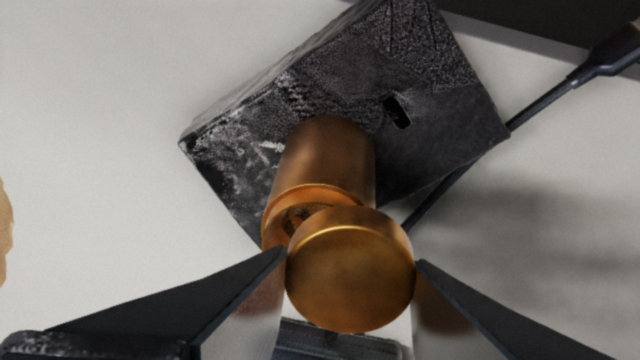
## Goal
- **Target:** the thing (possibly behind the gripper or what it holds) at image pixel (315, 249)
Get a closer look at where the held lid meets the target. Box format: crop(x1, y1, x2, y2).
crop(250, 40, 570, 360)
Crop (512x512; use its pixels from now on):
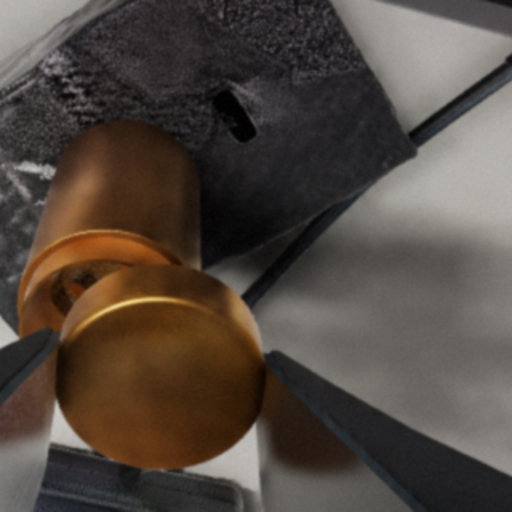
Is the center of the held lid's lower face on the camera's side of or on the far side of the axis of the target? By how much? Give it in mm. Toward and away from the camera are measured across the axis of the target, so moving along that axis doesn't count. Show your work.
Leading end at [160, 352], target at [104, 334]
Gap along the axis ≈ 7.1 mm
Pushed straight on, it lands at [161, 328]
Its miss has a component of 12.7 px towards the camera
Scale that way ≈ 4.79 px/mm
Offset = 12.7 / 4.79 = 2.7 mm
Answer: Camera's side, 2.7 mm
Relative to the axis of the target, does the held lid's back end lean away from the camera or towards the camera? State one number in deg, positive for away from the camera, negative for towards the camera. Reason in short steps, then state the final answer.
Leading end at [160, 352]
10 mm back along its center line: [159, 387]
If it were straight, that would be at [158, 389]
The difference has a component of 2.6 px towards the camera
At about 5.13 px/mm, that's 2.6 / 5.13 = 0.5 mm
Its back end leans asin(0.5 / 10) = 3° that way, so its leading end points away from the camera
Answer: -3
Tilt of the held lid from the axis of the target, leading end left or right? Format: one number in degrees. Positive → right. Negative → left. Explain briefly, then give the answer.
Leading end at [160, 352]
10 mm back along its center line: [159, 387]
If it were straight, that would be at [158, 389]
The difference has a component of 1.0 px right
At about 6.41 px/mm, that's 1.0 / 6.41 = 0.2 mm
Its back end leans asin(0.2 / 10) = 1° that way, so its leading end points left
Answer: -1
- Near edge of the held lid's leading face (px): [170, 263]
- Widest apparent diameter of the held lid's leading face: 201 px
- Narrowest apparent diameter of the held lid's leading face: 170 px
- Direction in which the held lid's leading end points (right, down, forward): [0.06, -0.43, 0.90]
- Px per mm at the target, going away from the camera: 4.7
